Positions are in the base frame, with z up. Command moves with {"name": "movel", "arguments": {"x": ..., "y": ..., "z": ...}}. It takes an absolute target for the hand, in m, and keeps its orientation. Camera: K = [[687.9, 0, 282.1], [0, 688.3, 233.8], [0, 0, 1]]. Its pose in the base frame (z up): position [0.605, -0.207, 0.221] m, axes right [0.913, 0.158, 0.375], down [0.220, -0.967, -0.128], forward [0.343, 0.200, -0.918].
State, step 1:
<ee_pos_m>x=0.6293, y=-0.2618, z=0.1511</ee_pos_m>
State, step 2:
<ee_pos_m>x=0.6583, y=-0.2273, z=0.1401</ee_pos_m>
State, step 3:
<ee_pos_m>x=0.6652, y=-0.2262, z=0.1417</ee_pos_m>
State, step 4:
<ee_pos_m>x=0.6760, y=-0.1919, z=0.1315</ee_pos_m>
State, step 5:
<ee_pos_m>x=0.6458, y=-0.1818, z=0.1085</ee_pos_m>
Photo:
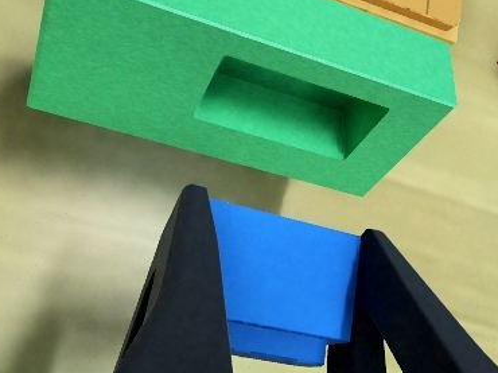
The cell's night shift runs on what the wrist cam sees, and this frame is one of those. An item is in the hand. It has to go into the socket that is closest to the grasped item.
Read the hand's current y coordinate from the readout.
-0.1818 m
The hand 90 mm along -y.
{"name": "movel", "arguments": {"x": 0.6458, "y": -0.2718, "z": 0.1085}}
